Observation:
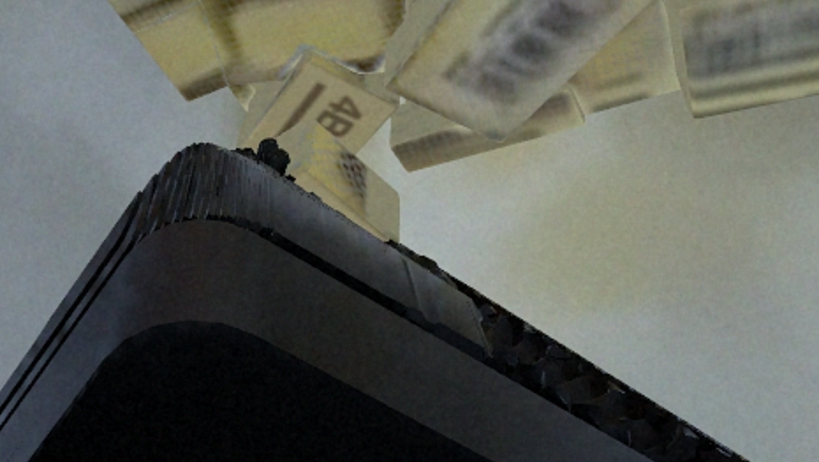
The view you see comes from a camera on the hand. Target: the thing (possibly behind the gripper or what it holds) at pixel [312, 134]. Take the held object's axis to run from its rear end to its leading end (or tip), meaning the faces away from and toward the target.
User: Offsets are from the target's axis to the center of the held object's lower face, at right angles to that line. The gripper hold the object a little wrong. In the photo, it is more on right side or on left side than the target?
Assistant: Left side

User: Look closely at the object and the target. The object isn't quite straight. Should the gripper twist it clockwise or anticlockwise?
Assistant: anticlockwise
